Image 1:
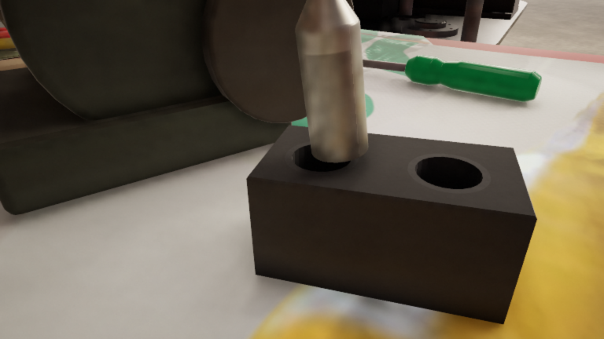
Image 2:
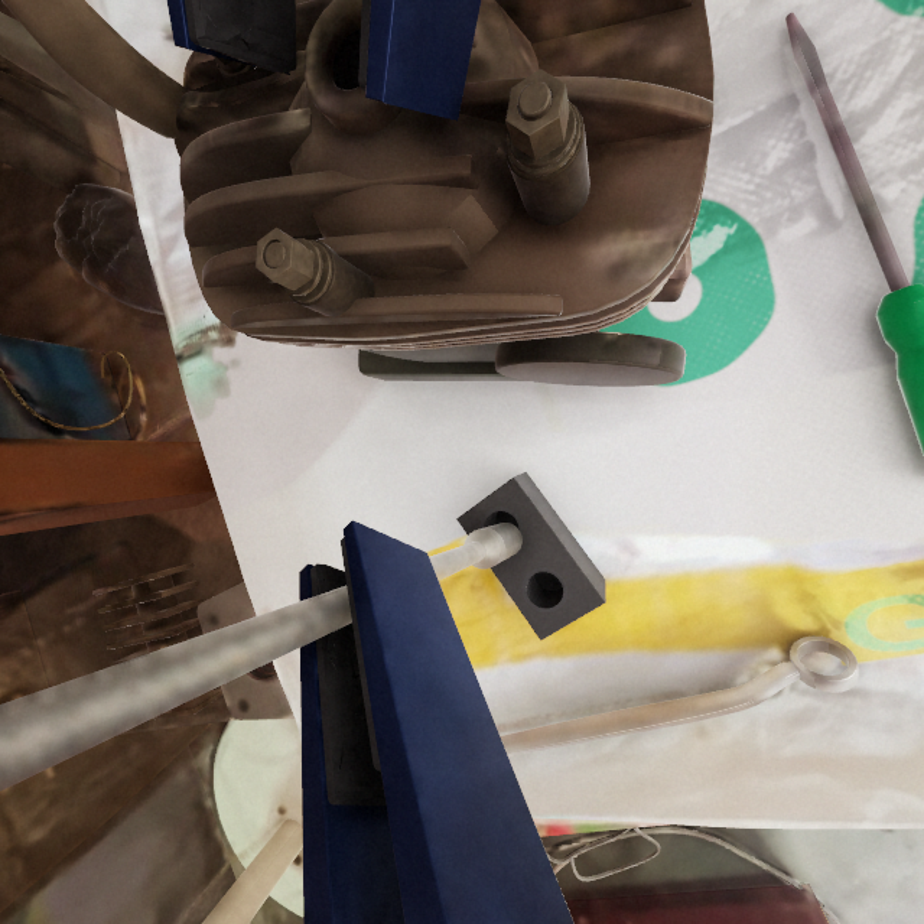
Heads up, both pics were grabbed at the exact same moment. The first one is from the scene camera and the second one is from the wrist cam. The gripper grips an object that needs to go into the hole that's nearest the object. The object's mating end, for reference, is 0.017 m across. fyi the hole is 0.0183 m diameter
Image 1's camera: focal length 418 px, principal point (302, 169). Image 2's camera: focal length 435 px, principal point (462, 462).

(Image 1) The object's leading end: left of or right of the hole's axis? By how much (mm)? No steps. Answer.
Right, 5 mm
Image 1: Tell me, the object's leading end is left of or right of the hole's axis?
Right
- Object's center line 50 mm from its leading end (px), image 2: (469, 555)
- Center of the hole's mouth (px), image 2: (501, 528)
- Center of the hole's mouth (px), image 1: (321, 156)
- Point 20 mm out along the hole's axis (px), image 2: (491, 537)
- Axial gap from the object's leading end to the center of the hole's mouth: 3 mm
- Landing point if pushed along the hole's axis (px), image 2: (507, 538)
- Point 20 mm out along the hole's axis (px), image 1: (322, 93)
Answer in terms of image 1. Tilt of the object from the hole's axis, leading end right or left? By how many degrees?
Right, 6.9°
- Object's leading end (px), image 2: (506, 539)
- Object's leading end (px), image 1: (339, 150)
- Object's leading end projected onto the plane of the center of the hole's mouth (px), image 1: (339, 158)
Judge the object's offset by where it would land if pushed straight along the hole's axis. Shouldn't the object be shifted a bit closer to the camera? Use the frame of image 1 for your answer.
No
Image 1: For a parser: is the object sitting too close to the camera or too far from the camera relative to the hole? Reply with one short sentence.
It is too close to the camera.
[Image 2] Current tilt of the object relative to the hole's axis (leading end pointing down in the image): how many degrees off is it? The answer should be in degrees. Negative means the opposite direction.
5.0
